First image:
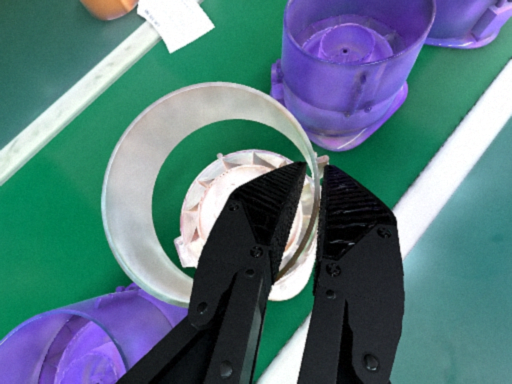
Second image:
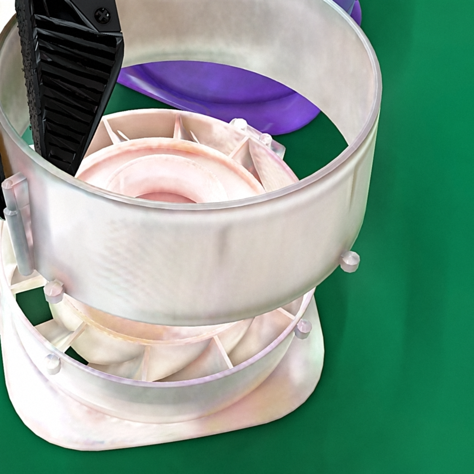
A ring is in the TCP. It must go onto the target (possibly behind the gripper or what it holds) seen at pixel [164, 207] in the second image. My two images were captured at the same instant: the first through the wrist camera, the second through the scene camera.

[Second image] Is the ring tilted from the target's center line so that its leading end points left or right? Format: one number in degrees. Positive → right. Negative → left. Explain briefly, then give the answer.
Leading end at [186, 173]
30 mm back along its center line: [188, 109]
If it were straight, that would be at [192, 118]
The difference has a component of 5.2 px left
At about 3.14 px/mm, that's 5.2 / 3.14 = 1.7 mm
Its upper end leans asin(1.7 / 30) = 3° that way, so its leading end points right
Answer: 3
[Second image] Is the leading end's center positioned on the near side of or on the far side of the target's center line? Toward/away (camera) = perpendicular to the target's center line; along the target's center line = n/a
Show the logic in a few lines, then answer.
The second image: leading end at [186, 173], target at [164, 207]
The first image: leading end at [228, 198], target at [243, 209]
Let g be the gap along the axis, d the offset away from the second image's camera, and s the offset to the right in the second image
s ≈ 6.7 mm
In the second image it looks 12.5 mm out along the axis: 0.55 g + 0.84 d - 0.02 s = 12.5
In the first image it looks -2.6 mm across the axis (right is positive): -0.96 d - 0.26 s = -2.6
Solving: g = 21.6 mm, d = 0.9 mm
Answer: Far side
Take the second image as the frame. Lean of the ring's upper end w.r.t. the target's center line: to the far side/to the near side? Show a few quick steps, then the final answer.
If it were straight, the ring would be seen about 36° from end-on
It's seen about 43° from end-on
Its upper end leans 43 - 36 = 7° to the far side, so its leading end points to the near side
Answer: Far side
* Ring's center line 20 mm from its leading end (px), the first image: [219, 194]
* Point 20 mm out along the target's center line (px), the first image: [237, 203]
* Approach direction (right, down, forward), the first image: [0.15, 0.30, 0.94]
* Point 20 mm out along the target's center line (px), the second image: [166, 176]
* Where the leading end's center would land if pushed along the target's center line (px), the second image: [182, 207]
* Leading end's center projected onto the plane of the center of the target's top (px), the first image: [236, 206]
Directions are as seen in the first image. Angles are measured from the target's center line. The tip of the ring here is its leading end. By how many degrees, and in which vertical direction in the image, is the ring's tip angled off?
8° up
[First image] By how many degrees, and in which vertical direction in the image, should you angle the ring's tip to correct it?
8° down
